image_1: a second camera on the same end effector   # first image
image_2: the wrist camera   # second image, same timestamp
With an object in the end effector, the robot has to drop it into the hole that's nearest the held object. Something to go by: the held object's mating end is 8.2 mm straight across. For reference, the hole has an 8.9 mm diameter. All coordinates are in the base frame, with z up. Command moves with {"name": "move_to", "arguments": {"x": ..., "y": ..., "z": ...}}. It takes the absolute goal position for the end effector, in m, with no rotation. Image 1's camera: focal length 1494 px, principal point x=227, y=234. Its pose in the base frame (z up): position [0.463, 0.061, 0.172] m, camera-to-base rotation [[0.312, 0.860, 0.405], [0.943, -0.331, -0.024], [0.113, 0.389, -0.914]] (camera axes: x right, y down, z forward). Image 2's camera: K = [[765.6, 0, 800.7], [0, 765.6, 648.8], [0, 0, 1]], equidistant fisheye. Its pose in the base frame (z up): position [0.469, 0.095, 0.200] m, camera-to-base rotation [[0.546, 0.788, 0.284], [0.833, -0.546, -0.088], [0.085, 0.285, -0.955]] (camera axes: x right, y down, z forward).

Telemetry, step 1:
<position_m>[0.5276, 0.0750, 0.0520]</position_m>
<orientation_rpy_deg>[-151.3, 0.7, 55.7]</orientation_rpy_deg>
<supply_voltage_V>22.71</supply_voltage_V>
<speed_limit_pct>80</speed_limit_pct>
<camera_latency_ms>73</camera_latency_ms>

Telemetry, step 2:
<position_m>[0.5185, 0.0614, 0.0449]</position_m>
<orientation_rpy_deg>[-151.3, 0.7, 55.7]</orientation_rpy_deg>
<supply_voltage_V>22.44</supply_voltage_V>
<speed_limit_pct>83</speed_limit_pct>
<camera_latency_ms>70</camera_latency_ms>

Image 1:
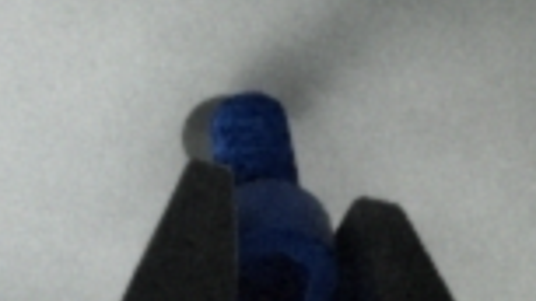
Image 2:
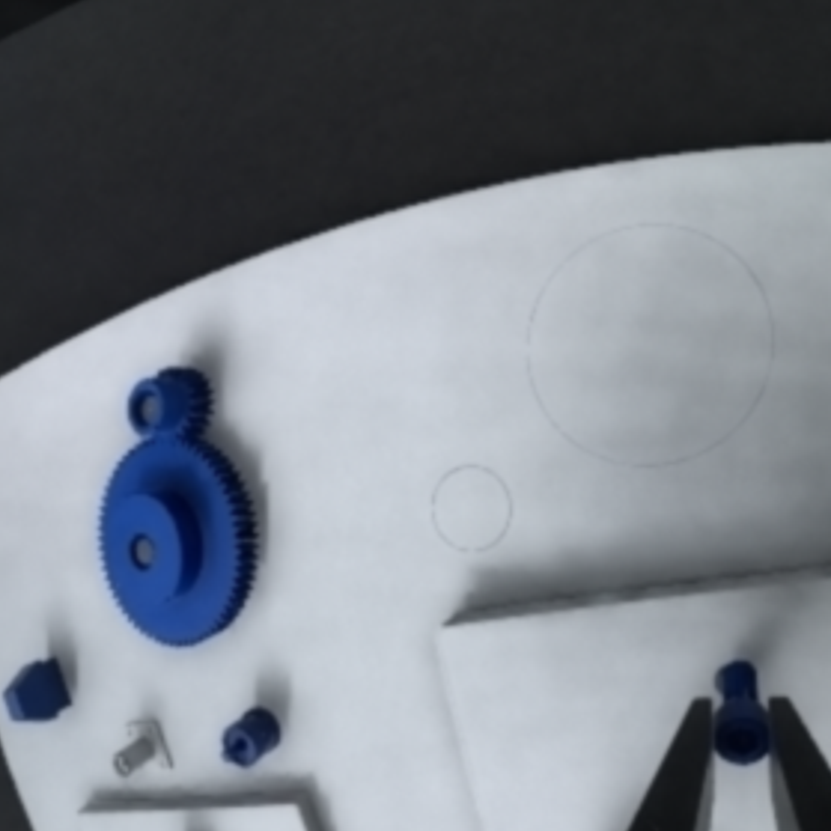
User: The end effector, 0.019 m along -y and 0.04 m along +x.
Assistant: {"name": "move_to", "arguments": {"x": 0.5585, "y": 0.0424, "z": 0.0449}}
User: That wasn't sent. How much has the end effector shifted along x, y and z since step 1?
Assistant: [-0.0091, -0.0136, -0.0071]
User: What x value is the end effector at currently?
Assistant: 0.5185
